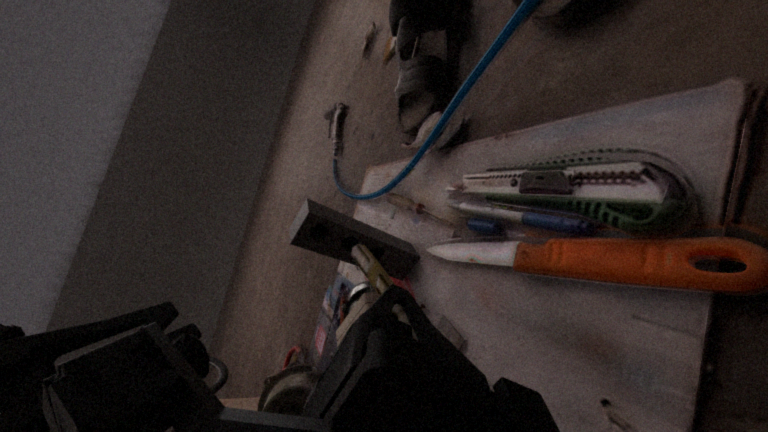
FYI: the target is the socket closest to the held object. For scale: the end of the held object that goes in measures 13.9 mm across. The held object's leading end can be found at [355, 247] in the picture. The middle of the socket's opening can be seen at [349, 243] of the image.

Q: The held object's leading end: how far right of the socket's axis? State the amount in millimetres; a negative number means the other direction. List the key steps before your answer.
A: Leading end at [355, 247], socket at [349, 243]
Gap along the axis ≈ 14.1 mm
Pushed straight in, it lands at [352, 238]
Its miss has a component of 4.5 px right
Scale that way ≈ 1.13 px/mm
Offset = 4.5 / 1.13 = 4.0 mm
=> 4.0
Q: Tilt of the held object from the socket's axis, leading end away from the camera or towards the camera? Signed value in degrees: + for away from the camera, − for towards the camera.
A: -11
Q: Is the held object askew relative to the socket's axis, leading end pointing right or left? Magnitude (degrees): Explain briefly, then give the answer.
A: Leading end at [355, 247]
50 mm back along its center line: [387, 290]
If it were straight, that would be at [372, 289]
The difference has a component of 14.8 px right
At about 1.42 px/mm, that's 14.8 / 1.42 = 10.4 mm
Its back end leans asin(10.4 / 50) = 12° that way, so its leading end points left
=> left, 12°
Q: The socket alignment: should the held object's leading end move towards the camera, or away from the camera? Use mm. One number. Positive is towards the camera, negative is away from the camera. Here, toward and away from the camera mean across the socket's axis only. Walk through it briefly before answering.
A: Leading end at [355, 247], socket at [349, 243]
Gap along the axis ≈ 14.1 mm
Pushed straight in, it lands at [352, 238]
Its miss has a component of 4.4 px towards the camera
Scale that way ≈ 0.89 px/mm
Offset = 4.4 / 0.89 = 4.9 mm
=> -4.9
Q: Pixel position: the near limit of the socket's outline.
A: [347, 236]
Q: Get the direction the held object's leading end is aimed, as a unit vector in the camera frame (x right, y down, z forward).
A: [-0.53, -0.54, 0.65]
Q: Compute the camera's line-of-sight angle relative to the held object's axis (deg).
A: 51°
